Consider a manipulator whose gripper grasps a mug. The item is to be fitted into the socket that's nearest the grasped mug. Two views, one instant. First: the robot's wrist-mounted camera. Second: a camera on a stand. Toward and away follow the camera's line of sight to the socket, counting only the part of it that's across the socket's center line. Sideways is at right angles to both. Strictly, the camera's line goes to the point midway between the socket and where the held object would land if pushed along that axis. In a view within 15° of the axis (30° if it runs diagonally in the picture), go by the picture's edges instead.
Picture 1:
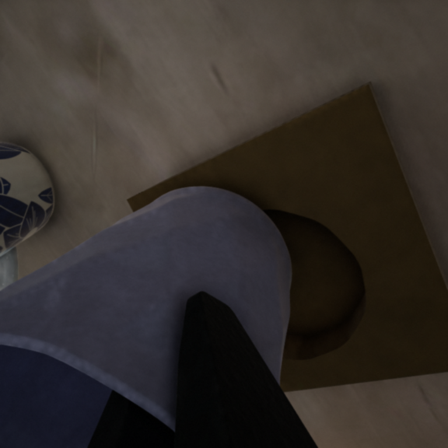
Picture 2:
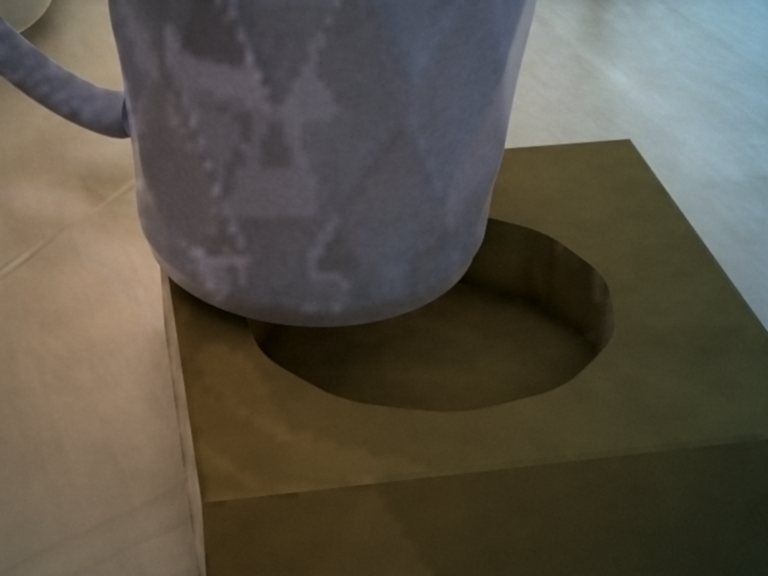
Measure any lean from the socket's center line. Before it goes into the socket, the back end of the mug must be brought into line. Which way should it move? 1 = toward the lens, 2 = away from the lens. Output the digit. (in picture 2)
2

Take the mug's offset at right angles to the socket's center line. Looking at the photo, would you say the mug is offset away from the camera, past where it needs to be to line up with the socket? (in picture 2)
Yes

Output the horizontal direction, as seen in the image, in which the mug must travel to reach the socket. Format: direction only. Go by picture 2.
right

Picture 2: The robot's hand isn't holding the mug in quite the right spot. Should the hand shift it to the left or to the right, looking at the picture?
It should shift it to the right.

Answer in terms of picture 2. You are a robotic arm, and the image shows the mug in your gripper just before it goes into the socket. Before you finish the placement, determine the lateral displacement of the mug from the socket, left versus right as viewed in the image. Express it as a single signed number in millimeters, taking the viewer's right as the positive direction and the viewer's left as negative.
-23.6 mm

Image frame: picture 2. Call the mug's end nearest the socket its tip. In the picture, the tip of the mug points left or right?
left

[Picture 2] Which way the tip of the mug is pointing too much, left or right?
It points too much to the left.

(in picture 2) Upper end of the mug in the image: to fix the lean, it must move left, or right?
left
